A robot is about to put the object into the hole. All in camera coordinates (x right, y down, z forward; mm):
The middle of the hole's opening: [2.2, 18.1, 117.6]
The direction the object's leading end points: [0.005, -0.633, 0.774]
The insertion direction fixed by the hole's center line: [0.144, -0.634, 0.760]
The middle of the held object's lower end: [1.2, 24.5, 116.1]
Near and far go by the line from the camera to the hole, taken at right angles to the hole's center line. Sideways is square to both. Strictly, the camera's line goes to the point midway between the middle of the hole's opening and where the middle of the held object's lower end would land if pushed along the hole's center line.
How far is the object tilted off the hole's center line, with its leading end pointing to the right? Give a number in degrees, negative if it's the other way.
-8
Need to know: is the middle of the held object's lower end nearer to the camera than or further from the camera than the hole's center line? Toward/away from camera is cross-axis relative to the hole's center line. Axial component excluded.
Further
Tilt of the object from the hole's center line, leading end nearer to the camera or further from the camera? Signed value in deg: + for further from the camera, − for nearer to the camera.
1
